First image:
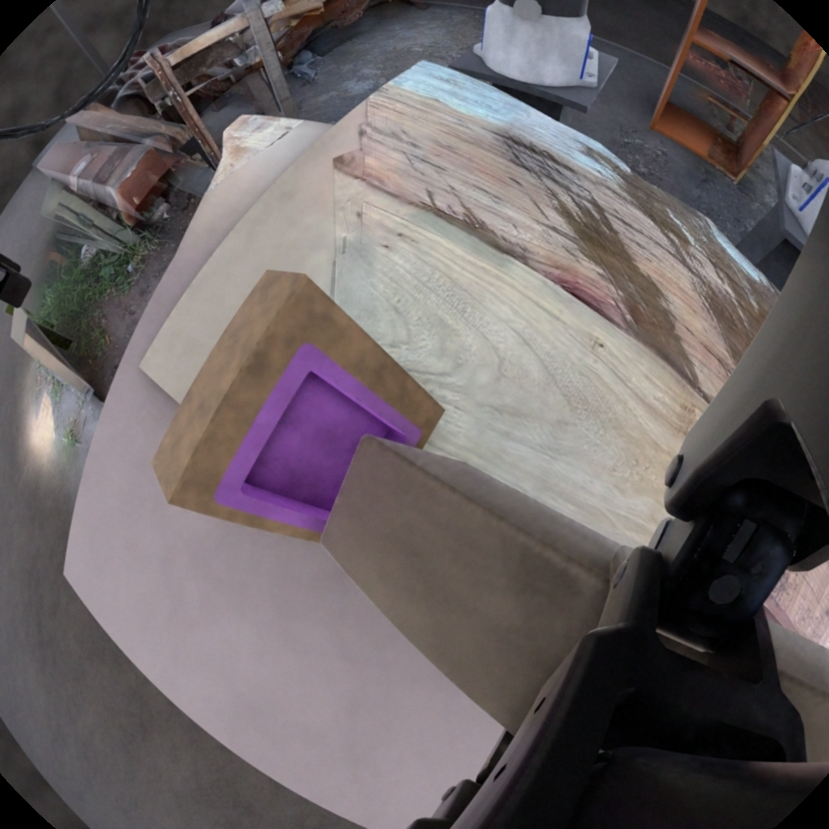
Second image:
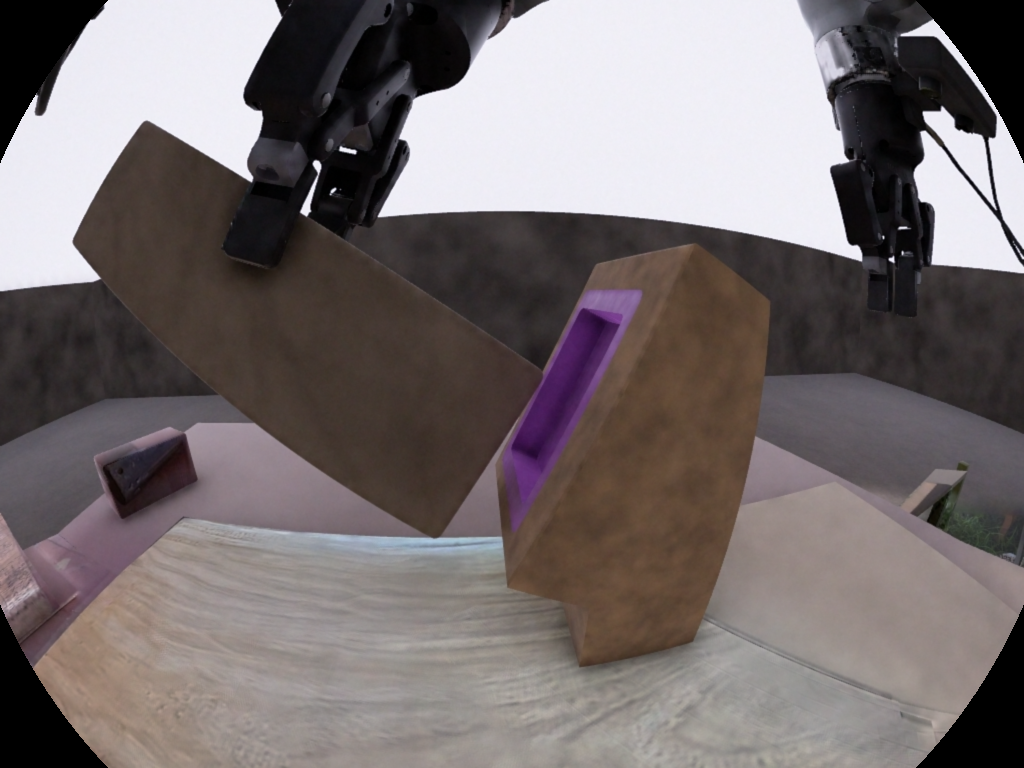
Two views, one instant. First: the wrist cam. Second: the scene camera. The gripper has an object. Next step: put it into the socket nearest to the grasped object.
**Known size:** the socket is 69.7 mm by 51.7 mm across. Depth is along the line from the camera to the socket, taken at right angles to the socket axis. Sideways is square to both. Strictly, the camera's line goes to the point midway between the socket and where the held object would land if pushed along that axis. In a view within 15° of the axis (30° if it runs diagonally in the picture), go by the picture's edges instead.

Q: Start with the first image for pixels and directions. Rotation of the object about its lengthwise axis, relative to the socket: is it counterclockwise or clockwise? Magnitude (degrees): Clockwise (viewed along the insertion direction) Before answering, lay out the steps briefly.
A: Across its leading end, its midline runs from [377, 544] to [420, 449]
Matched to the socket, that would run from [369, 543] to [427, 452]
So it's rolled about 12° counterclockwise
Answer: counterclockwise, 12°

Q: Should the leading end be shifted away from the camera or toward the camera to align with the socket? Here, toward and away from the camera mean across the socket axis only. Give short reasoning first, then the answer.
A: The first image: leading end at [398, 498], socket at [335, 461]
The second image: leading end at [483, 446], socket at [557, 394]
Let g be the gap along the axis, d the offset away from the first image's camera, and s the offset downward in the first image
s ≈ -2.6 mm
In the first image it looks 32.4 mm out along the axis: 0.72 g + 0.69 d + 0.01 s = 32.4
In the second image it looks 29.9 mm across the axis (down is positive): 0.96 d - 0.27 s = 29.9
Solving: g = 15.9 mm, d = 30.4 mm
Answer: toward

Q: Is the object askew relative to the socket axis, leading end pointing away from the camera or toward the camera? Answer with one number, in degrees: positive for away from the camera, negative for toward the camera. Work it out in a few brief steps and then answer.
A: If it were straight, the object would be seen about 57° from end-on
It's seen about 49° from end-on
Its back end leans 57 - 49 = 8° toward the camera, so its leading end points away from the camera
Answer: 8

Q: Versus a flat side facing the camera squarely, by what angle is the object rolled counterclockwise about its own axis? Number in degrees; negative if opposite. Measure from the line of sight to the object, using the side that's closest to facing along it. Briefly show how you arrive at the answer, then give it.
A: Across its leading end, its midline runs from [377, 544] to [420, 449]
Square to the camera, that would run from [364, 541] to [431, 455]
So it's rolled about 20° counterclockwise
Answer: 20

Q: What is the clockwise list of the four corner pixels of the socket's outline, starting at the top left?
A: [311, 366], [408, 437], [354, 527], [237, 492]

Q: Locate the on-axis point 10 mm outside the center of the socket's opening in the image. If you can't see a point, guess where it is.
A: [350, 472]

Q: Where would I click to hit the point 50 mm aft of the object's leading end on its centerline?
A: [480, 558]

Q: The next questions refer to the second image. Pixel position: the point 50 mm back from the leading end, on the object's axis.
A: [373, 375]

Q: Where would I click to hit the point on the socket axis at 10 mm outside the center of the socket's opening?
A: [533, 383]

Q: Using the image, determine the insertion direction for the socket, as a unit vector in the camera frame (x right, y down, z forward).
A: [0.90, 0.41, 0.17]

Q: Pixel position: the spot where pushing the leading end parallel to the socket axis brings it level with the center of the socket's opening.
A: [520, 461]

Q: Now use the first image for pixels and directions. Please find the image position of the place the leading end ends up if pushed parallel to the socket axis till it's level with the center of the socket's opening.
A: [374, 482]
